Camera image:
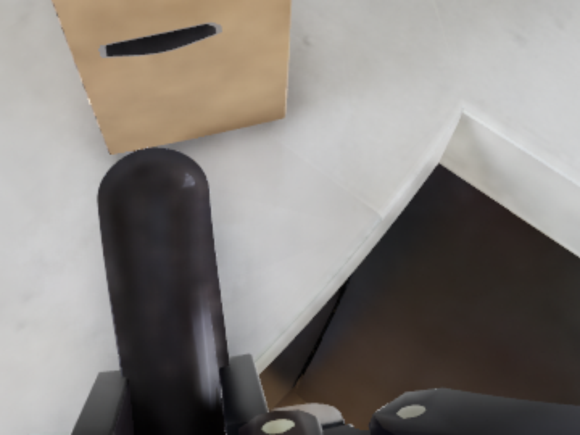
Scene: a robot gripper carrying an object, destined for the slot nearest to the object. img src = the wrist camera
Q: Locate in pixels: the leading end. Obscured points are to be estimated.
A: (146, 150)
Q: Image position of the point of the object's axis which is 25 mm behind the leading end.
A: (162, 252)
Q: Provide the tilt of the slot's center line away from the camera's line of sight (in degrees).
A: 51
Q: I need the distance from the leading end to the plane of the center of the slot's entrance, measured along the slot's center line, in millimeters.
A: 18.7
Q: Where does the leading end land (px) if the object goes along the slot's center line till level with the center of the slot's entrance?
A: (135, 86)
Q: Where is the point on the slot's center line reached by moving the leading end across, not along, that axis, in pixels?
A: (175, 109)
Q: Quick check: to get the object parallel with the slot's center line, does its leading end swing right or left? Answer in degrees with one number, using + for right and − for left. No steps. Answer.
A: -1
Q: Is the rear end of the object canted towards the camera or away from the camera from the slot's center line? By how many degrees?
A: 6° away
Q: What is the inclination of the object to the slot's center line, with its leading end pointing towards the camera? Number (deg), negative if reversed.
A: 6
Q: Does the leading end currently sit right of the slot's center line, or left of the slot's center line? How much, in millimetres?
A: 7.9 mm left
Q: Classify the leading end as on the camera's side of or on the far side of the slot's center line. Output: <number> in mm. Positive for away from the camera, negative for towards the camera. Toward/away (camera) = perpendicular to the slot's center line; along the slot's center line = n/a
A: 15.0
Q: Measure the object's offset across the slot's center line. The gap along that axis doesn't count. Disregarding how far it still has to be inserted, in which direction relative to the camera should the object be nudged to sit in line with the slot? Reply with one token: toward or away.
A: toward
